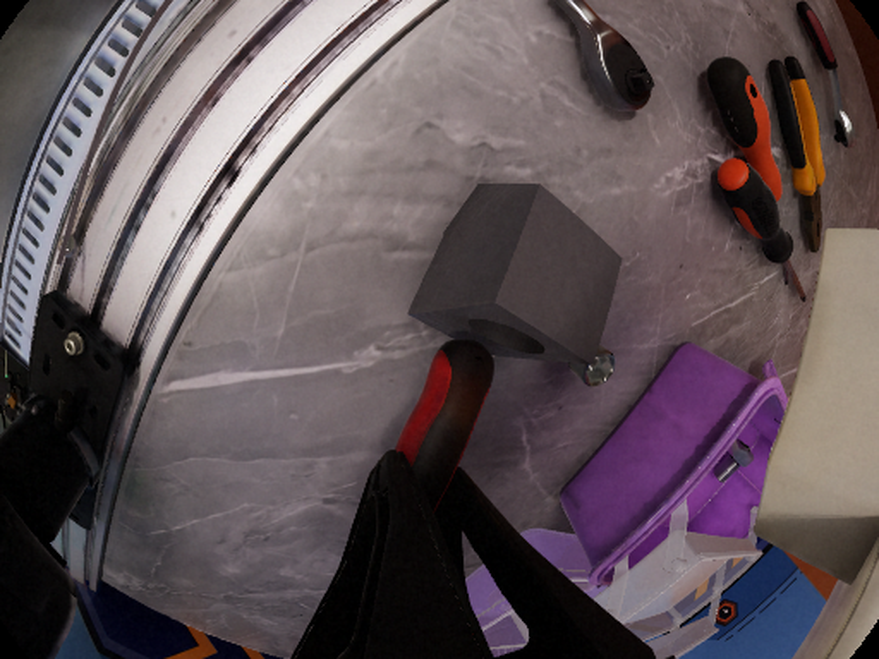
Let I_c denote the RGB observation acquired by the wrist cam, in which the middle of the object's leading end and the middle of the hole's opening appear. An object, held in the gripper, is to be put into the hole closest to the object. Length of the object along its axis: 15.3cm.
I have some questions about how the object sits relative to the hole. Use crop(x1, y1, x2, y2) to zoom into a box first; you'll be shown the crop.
crop(340, 230, 590, 480)
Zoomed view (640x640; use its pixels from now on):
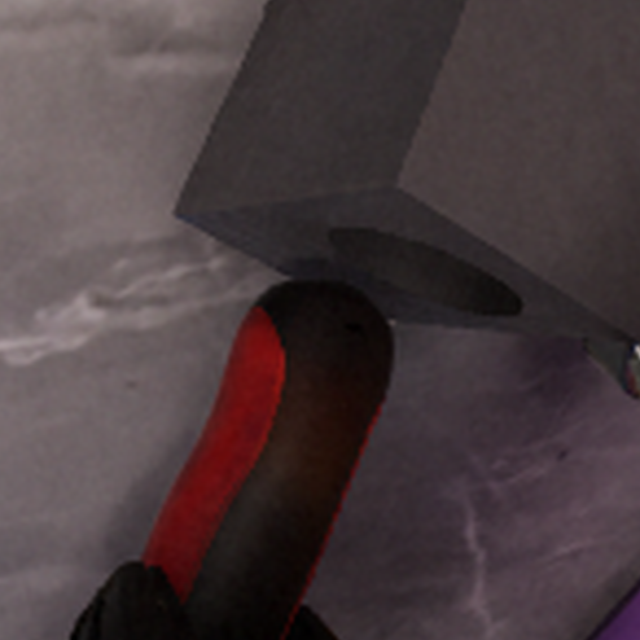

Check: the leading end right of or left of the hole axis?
Left

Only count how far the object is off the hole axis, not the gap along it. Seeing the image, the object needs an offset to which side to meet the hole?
The right
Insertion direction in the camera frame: [0.39, -0.90, 0.19]

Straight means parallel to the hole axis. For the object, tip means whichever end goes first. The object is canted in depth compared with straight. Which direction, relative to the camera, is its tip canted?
Away from the camera

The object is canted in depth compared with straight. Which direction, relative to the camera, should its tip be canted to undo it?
Toward the camera
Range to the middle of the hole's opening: 11.0 cm

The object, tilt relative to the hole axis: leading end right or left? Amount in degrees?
1 degree left

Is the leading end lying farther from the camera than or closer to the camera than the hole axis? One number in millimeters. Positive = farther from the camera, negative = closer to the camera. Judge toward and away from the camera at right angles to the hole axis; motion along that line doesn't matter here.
7
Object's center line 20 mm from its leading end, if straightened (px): (279, 437)
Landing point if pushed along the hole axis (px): (353, 260)
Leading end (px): (341, 289)
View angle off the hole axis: 76 degrees
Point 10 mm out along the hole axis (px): (393, 352)
